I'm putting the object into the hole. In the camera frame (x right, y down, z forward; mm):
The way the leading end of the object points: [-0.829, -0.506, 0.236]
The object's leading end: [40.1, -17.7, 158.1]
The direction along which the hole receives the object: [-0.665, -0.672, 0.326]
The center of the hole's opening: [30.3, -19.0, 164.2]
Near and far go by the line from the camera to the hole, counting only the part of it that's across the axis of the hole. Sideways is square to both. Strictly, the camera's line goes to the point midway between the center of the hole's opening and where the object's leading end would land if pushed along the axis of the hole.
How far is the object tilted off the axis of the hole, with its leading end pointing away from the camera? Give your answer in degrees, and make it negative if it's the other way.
-8

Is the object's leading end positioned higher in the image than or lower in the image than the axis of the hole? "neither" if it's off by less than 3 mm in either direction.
higher

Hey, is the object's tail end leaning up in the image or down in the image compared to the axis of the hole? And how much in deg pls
up, 12 degrees

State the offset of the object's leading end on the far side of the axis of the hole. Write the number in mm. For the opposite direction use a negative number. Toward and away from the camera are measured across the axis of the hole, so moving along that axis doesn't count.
-2
